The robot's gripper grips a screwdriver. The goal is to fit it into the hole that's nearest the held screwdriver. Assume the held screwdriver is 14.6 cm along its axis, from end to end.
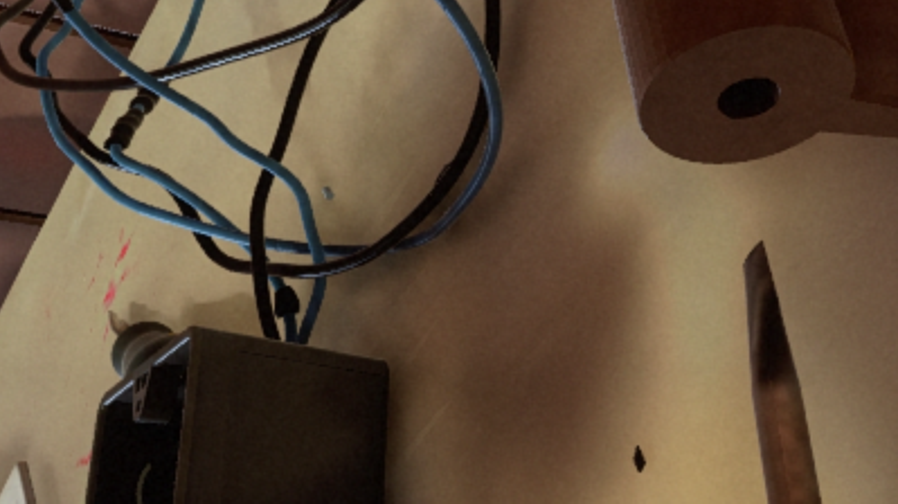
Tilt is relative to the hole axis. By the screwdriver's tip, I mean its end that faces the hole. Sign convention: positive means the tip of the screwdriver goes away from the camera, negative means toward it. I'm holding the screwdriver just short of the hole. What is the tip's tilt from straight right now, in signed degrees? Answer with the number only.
15

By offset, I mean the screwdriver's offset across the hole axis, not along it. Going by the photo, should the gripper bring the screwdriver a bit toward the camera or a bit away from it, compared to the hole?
A bit away from the camera, 6.1 mm.

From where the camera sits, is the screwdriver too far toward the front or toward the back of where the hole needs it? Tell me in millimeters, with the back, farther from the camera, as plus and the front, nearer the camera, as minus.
-6.1 mm

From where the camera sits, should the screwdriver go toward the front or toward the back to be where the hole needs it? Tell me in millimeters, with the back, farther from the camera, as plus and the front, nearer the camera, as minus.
+6.1 mm

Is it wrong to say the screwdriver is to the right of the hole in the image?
Yes

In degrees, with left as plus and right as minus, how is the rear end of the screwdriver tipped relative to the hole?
+3°

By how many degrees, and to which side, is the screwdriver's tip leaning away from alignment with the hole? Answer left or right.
3 degrees, right
